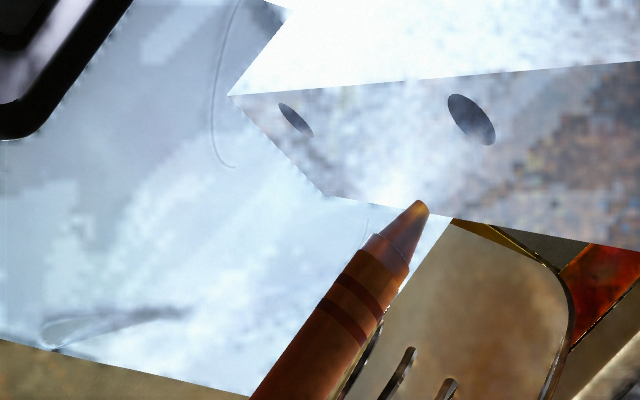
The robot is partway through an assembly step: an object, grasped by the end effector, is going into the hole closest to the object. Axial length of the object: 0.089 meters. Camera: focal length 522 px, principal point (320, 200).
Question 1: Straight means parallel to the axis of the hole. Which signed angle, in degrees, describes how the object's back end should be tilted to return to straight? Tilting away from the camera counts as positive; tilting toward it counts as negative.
+5°

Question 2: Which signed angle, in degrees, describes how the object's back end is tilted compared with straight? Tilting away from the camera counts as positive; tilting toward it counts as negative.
-5°

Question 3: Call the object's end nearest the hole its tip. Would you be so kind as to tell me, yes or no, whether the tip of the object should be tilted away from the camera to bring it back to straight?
No

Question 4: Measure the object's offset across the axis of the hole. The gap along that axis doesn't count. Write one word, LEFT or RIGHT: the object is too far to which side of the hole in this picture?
RIGHT

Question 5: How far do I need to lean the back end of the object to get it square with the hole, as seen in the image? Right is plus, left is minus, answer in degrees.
3°
